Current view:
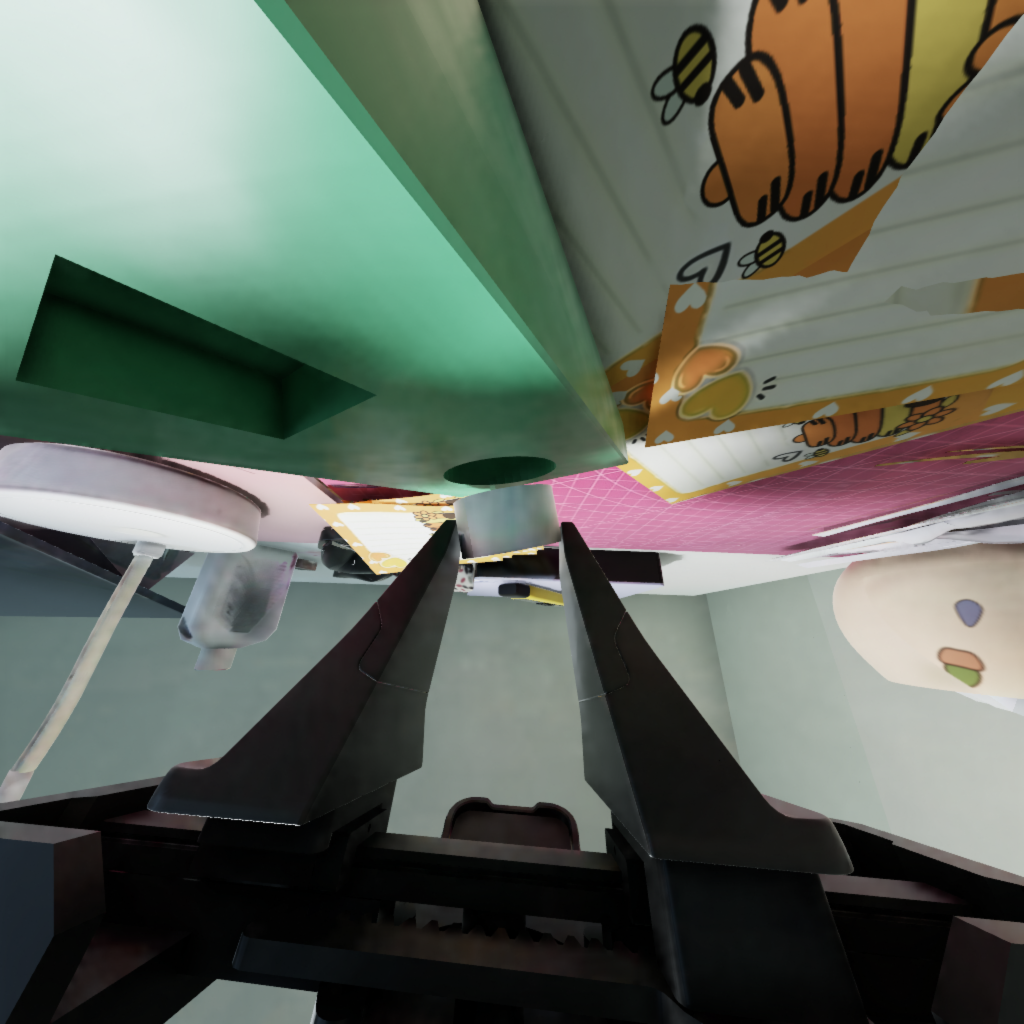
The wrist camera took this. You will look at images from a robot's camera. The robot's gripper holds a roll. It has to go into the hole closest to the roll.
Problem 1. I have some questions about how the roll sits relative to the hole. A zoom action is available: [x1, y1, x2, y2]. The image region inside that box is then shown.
[370, 370, 570, 570]
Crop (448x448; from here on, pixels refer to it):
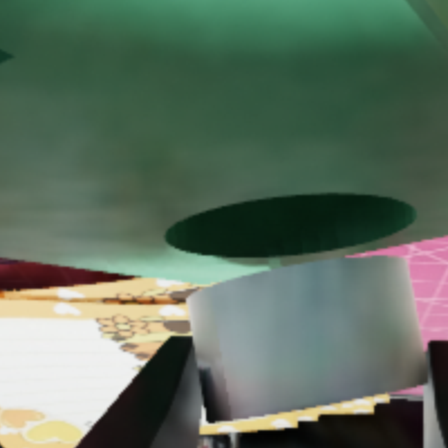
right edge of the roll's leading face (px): [406, 263]
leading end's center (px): [297, 283]
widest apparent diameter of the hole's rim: 253 px
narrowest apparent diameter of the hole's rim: 60 px
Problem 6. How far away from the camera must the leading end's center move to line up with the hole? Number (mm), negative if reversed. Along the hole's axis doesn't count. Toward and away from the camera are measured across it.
-10.9
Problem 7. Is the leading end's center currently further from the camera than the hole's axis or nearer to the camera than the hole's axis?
further
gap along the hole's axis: 5.7 mm
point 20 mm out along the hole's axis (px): [306, 372]
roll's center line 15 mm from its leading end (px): [314, 377]
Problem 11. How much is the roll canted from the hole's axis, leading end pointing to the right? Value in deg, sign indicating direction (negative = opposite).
-4
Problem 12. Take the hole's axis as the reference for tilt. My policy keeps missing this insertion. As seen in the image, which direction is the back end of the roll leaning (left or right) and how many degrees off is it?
Right, 4 degrees
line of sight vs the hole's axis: 77 deg
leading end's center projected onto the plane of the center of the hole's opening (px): [294, 247]
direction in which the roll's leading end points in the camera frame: [-0.18, -0.98, 0.08]
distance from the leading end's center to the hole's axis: 10.9 mm
